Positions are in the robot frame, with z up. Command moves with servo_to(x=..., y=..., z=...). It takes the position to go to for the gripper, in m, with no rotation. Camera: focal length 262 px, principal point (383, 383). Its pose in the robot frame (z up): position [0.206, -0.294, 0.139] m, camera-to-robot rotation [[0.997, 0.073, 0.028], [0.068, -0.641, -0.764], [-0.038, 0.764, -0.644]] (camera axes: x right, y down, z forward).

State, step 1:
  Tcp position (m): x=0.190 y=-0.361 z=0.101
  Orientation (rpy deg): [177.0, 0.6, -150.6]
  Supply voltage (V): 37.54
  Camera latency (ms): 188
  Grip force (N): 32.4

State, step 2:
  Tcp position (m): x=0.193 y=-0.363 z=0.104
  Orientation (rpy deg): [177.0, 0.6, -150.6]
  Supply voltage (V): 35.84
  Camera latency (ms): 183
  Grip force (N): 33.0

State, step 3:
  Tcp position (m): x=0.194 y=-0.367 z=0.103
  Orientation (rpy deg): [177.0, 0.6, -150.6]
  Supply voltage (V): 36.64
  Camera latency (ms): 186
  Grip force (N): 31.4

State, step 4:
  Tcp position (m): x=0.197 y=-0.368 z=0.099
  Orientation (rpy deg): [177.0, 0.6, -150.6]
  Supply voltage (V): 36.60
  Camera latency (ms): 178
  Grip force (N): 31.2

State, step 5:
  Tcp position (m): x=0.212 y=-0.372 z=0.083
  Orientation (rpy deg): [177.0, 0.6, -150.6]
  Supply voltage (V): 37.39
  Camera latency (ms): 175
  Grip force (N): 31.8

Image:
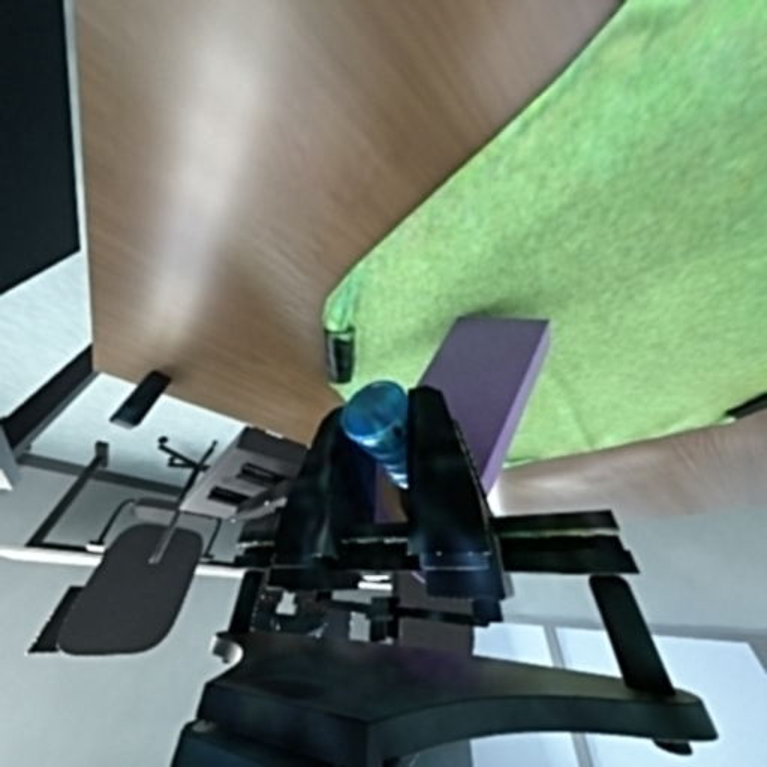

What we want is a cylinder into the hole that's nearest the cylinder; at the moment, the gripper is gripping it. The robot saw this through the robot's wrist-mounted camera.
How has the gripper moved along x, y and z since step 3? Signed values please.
x=0.018 y=-0.005 z=-0.020
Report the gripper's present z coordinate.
0.083
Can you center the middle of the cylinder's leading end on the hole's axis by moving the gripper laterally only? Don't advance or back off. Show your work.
Now at x=0.212 y=-0.372 z=0.083
Move by x=-0.001 y=-0.001 z=0.006
x: 0.212 - 0.001 = 0.211
y: -0.372 - 0.001 = -0.373
z: 0.083 + 0.006 = 0.089
Answer: servo_to(x=0.211, y=-0.373, z=0.089)
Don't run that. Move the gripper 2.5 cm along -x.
servo_to(x=0.187, y=-0.372, z=0.083)
